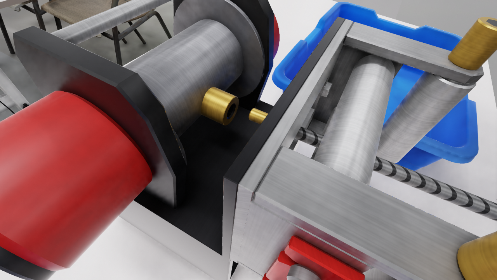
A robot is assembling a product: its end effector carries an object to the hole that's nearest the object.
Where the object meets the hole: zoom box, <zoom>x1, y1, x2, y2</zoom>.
<zoom>180, 60, 280, 160</zoom>
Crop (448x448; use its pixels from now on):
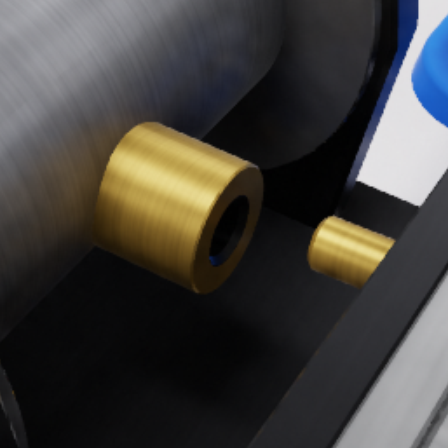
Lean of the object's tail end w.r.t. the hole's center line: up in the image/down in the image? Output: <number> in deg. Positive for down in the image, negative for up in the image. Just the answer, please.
-2
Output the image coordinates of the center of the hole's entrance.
(229, 230)
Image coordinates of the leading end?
(318, 240)
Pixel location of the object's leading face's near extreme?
(310, 237)
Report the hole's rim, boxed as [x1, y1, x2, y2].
[212, 199, 246, 260]
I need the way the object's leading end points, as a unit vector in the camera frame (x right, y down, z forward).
[-0.89, -0.39, 0.26]
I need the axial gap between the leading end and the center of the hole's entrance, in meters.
0.0126
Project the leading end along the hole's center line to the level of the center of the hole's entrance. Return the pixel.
(240, 205)
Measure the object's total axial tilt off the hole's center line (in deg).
3
